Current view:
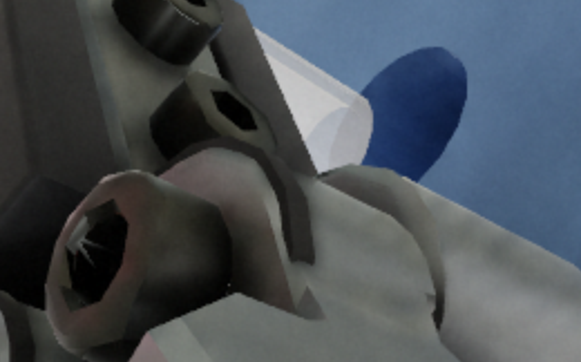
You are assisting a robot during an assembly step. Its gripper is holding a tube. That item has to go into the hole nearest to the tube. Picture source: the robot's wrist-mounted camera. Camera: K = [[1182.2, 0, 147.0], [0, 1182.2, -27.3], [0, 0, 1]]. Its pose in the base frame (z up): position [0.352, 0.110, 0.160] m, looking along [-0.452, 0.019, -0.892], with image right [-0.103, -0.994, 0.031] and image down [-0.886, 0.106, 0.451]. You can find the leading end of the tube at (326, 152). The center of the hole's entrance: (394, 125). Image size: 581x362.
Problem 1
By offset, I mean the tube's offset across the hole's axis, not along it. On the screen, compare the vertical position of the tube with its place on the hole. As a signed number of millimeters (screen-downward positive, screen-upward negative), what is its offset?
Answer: +5.9 mm
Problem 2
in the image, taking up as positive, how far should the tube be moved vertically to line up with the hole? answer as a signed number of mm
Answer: +5.9 mm
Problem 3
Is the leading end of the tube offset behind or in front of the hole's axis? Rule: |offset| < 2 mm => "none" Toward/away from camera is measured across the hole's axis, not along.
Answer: Behind
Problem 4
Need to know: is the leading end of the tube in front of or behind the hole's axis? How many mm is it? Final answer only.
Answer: 3.5 mm behind
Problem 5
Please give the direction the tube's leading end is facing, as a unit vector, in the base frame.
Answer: [-0.67, -0.74, -0.01]
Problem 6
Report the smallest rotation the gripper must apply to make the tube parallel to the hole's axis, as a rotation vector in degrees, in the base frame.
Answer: [0, 0, -4]
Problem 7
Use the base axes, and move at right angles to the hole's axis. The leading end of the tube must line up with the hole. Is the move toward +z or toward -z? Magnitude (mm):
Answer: 1.2 mm +z
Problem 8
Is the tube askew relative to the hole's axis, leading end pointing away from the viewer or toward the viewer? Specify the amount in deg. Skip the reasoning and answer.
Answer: 0.8 degrees toward
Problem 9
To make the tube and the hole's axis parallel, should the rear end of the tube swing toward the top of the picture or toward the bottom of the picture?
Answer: Up
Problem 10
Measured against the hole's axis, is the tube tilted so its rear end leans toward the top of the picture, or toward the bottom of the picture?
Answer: Down
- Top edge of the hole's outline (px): (449, 49)
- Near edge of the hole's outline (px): (440, 156)
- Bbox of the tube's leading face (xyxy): [283, 93, 372, 213]
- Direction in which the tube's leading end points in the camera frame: [0.81, 0.51, 0.30]
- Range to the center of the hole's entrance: 11.5 cm
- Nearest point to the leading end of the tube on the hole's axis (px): (378, 113)
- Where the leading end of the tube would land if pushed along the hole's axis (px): (342, 163)
